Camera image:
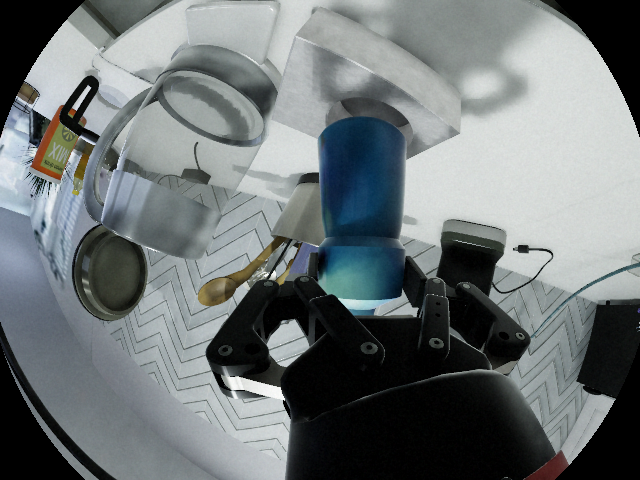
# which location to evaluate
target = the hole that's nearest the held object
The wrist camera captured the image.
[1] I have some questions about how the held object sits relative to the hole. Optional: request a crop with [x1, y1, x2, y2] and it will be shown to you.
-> [110, 60, 480, 430]
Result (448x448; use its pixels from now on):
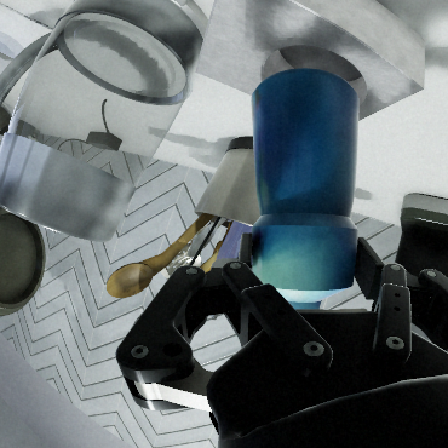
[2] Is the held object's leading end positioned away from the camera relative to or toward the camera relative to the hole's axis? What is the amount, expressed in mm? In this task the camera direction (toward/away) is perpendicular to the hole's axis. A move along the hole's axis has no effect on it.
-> 2.0 mm away
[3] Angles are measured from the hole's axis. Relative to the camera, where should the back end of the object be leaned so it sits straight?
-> Toward the camera
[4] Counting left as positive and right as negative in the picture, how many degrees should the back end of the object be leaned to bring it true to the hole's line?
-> 16°
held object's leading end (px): [304, 96]
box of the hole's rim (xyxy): [264, 45, 367, 112]
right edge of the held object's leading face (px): [352, 100]
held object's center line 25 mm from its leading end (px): [305, 129]
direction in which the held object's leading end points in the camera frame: [0.04, -0.99, 0.09]
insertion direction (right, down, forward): [0.32, -0.94, 0.13]
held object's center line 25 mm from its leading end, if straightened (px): [295, 126]
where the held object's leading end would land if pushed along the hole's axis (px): [309, 82]
